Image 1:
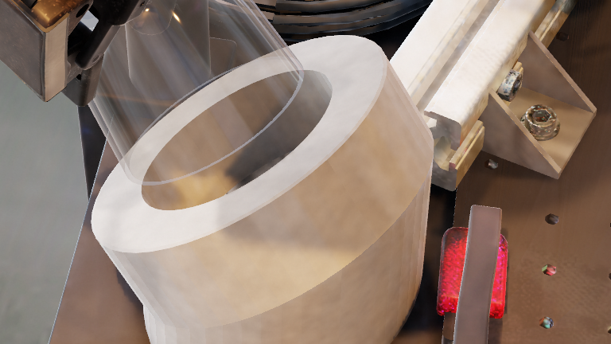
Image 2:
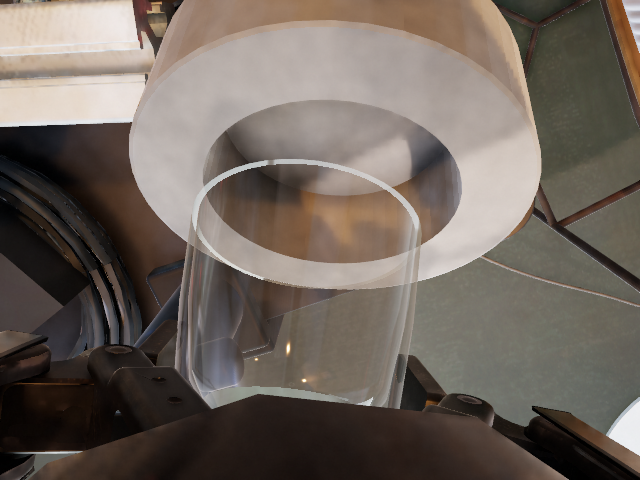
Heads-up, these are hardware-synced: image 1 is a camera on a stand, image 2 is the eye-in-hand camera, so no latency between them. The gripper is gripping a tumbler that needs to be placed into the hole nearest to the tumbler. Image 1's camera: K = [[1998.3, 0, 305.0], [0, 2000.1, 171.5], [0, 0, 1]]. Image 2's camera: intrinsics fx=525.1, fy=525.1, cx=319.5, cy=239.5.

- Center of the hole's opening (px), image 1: (235, 138)
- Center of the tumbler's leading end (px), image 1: (213, 119)
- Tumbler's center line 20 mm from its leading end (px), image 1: (185, 76)
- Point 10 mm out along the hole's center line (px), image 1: (221, 116)
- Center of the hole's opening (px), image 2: (330, 198)
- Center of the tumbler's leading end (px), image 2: (306, 235)
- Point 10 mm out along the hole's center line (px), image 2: (328, 223)
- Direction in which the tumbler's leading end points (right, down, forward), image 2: [0.08, -0.84, 0.54]
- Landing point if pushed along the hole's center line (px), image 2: (306, 226)
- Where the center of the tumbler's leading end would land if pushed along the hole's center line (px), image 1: (218, 126)

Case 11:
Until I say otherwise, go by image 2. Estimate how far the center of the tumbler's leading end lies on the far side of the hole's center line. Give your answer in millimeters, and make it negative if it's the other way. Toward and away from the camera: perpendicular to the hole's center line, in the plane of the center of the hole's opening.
17

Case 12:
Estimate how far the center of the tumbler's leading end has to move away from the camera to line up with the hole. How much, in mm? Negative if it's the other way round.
-17

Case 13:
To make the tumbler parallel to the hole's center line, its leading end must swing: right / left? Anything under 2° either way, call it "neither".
neither

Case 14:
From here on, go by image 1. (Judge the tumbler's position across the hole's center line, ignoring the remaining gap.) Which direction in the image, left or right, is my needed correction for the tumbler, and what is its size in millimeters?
Right, 3 mm
